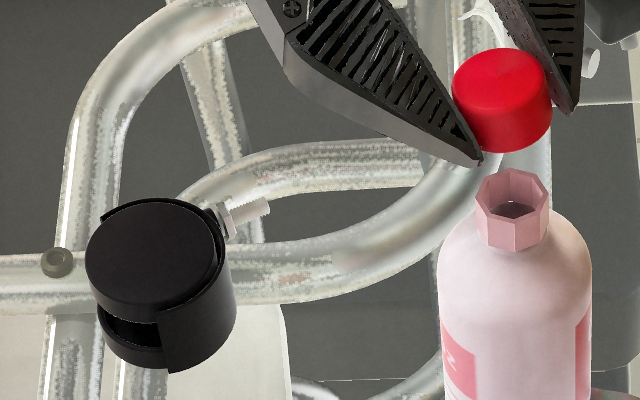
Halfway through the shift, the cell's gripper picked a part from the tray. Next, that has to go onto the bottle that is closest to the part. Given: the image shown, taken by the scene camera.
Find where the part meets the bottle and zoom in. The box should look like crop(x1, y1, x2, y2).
crop(370, 0, 630, 260)
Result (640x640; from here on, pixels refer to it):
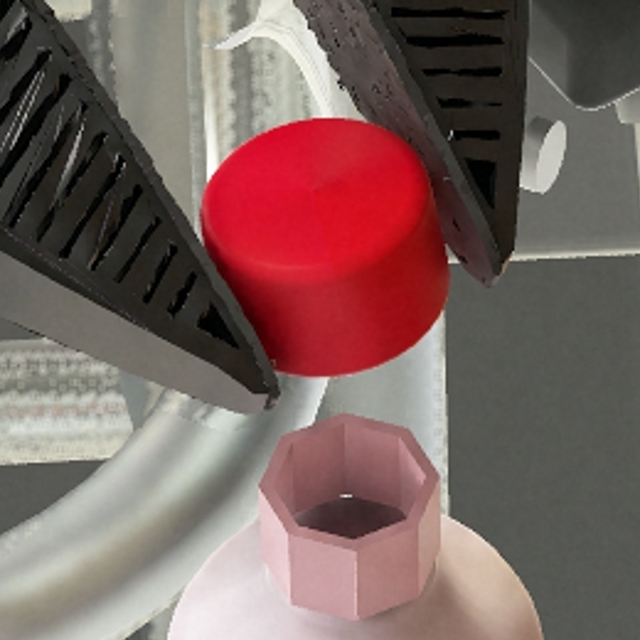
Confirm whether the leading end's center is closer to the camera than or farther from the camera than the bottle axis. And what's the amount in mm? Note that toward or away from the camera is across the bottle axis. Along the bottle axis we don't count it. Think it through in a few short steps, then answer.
Leading end at (334, 299), bottle at (350, 480)
Gap along the axis ≈ 26.0 mm
Pushed straight on, it lands at (341, 464)
Its miss has a component of 16.9 px farther from the camera
Scale that way ≈ 7.31 px/mm
Offset = 16.9 / 7.31 = 2.3 mm
Answer: 2.3 mm farther
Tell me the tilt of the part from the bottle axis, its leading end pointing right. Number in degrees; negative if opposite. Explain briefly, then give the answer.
Leading end at (334, 299)
10 mm back along its center line: (320, 230)
If it were straight, that would be at (332, 232)
The difference has a component of 11.7 px left
At about 10.01 px/mm, that's 11.7 / 10.01 = 1.2 mm
Its top leans asin(1.2 / 10) = 7° that way, so its leading end points right
Answer: 7
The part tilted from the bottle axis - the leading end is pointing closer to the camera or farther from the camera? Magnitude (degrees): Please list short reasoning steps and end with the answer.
If it were straight, the part would be seen about 42° from end-on
It's seen about 45° from end-on
Its top leans 45 - 42 = 3° farther from the camera, so its leading end points closer to the camera
Answer: 3° closer
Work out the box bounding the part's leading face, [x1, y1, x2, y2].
[218, 215, 451, 385]
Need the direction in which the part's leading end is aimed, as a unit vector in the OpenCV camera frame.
[0.20, 0.67, 0.72]
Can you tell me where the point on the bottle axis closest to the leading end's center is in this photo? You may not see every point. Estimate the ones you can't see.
(344, 316)
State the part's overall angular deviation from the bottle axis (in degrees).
7
